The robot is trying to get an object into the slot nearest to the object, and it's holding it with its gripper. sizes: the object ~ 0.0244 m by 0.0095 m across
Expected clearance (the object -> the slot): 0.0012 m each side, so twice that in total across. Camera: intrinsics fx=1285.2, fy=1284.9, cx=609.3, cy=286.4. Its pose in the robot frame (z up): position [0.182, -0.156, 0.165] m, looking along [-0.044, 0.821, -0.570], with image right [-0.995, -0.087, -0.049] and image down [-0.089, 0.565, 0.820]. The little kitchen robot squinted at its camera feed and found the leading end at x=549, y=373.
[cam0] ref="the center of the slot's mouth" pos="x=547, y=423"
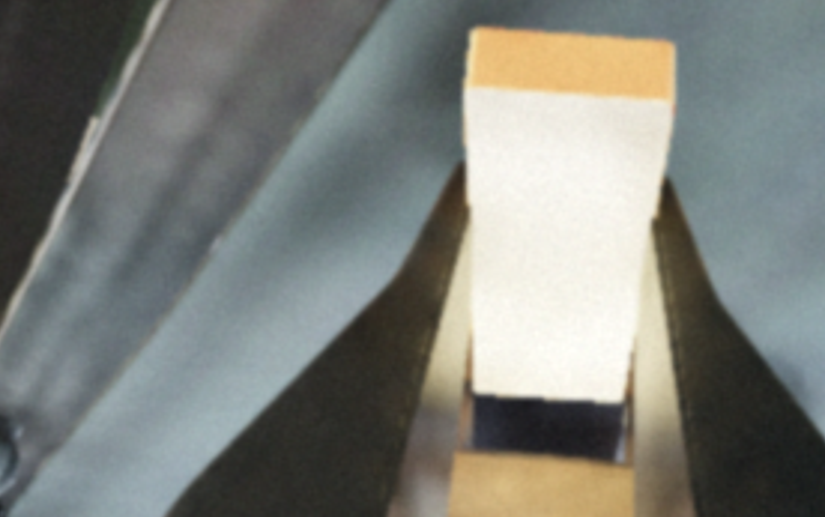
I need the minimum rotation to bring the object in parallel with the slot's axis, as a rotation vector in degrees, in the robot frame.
[2, 0, -1]
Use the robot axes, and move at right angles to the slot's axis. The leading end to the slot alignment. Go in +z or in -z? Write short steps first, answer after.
Move right ≈ 0.4 mm, along [-1.00, 0.00, 0.01]
Move away from the camera ≈ -4.3 mm, along [-0.01, 0.00, -1.00]
z: 0.4 × 0.01 + -4.3 × -1.0 = 4.3 mm
Final answer: +z
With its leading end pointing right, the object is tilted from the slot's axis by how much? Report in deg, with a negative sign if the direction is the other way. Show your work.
Leading end at x=549, y=373
50 mm back along its center line: x=562, y=192
If it were straight, that would be at x=567, y=182
The difference has a component of 4.0 px left
At about 7.49 px/mm, that's 4.0 / 7.49 = 0.5 mm
Its tail end leans asin(0.5 / 50) = 1° that way, so its leading end points right
Final answer: 1
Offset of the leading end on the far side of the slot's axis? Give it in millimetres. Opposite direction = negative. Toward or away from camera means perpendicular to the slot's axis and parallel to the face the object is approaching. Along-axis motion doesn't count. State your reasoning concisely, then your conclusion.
Leading end at x=549, y=373, slot at x=547, y=423
Gap along the axis ≈ 9.4 mm
Pushed straight in, it lands at x=547, y=401
Its miss has a component of 22.2 px away from the camera
Scale that way ≈ 5.14 px/mm
Offset = 22.2 / 5.14 = 4.3 mm
Final answer: 4.3
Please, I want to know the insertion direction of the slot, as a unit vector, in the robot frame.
[0.00, 1.00, 0.00]
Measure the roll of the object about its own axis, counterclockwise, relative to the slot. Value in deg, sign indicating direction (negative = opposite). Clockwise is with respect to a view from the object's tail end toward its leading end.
2
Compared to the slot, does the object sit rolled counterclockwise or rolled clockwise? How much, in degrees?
2 deg counterclockwise
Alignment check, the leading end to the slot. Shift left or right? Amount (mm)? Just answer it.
0.4 mm right
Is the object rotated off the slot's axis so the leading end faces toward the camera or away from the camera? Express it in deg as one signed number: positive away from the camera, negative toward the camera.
2
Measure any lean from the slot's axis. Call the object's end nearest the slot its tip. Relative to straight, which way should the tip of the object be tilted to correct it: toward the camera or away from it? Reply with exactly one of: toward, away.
toward
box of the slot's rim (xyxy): [464, 385, 627, 462]
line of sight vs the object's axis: 29 deg
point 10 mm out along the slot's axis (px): x=550, y=394
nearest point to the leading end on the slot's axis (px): x=550, y=395
